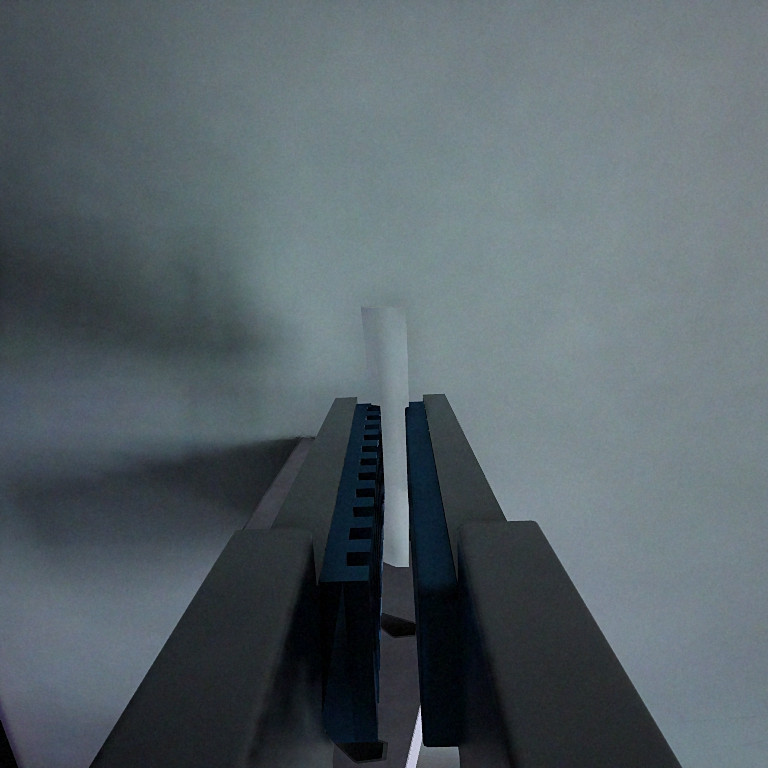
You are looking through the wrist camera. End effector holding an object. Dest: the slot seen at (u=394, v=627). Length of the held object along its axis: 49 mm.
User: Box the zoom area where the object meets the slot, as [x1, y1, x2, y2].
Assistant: [220, 410, 550, 740]
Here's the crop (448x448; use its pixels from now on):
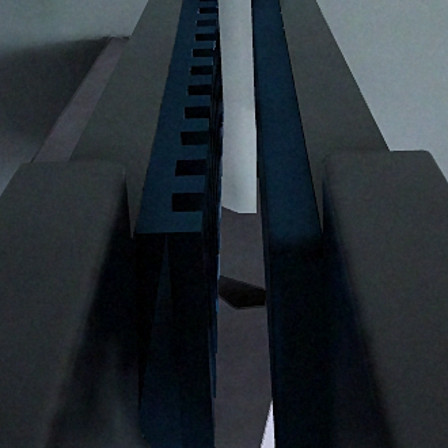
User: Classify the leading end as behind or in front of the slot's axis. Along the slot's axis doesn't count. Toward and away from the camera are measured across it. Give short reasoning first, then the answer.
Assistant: Leading end at (238, 209), slot at (237, 294)
Gap along the axis ≈ 7.7 mm
Pushed straight in, it lands at (236, 243)
Its miss has a component of 51.2 px away from the viewer
Scale that way ≈ 6.73 px/mm
Offset = 51.2 / 6.73 = 7.6 mm
Answer: behind
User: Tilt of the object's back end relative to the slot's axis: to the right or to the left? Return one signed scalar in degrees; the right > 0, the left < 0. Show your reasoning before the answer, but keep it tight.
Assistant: Leading end at (238, 209)
30 mm back along its center line: (227, 12)
If it were straight, that would be at (247, 40)
The difference has a component of 22.1 px to the left
At about 8.81 px/mm, that's 22.1 / 8.81 = 2.5 mm
Its back end leans asin(2.5 / 30) = 5° that way, so its leading end points to the right
Answer: -5
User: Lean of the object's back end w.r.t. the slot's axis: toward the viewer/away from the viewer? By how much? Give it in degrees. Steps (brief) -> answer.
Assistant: If it were straight, the object would be seen about 36° from end-on
It's seen about 47° from end-on
Its back end leans 47 - 36 = 11° away from the viewer, so its leading end points toward the viewer
Answer: 11° away
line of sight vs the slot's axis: 30°
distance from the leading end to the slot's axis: 7.6 mm
